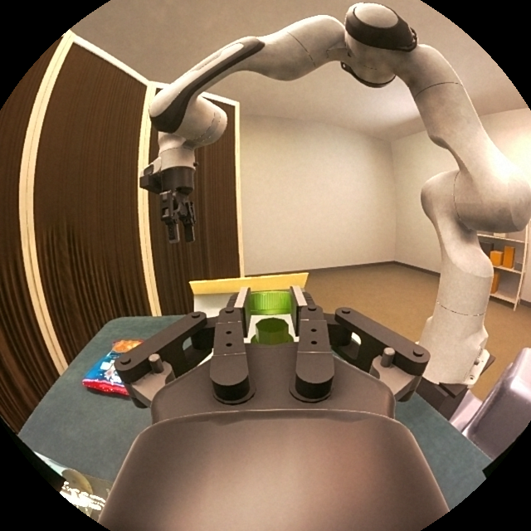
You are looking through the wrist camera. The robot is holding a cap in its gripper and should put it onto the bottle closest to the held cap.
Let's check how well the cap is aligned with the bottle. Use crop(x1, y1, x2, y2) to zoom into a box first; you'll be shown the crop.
crop(210, 260, 310, 360)
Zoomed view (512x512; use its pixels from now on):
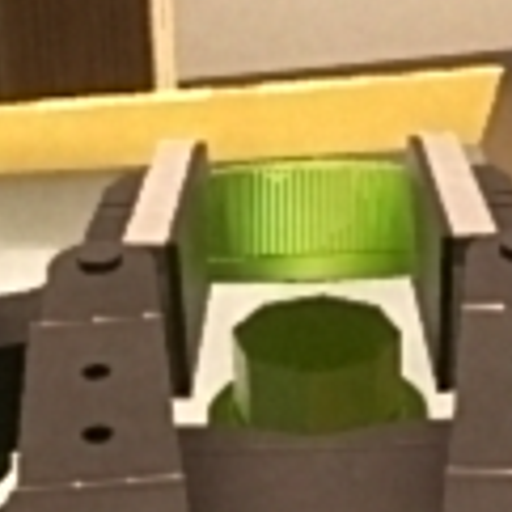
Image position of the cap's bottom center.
(311, 281)
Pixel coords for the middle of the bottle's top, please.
(316, 330)
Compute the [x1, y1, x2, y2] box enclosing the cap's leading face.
[205, 276, 417, 284]
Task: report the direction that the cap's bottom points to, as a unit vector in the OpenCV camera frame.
[0.03, 0.97, -0.24]
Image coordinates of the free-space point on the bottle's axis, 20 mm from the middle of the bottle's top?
(312, 203)
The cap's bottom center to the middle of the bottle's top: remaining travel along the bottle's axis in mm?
8.0 mm
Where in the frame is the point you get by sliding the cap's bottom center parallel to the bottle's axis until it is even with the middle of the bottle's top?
(312, 330)
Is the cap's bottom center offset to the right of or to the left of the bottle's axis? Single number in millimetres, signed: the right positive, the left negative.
-0.5
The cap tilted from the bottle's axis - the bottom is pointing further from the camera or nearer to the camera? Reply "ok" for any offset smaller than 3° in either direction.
nearer
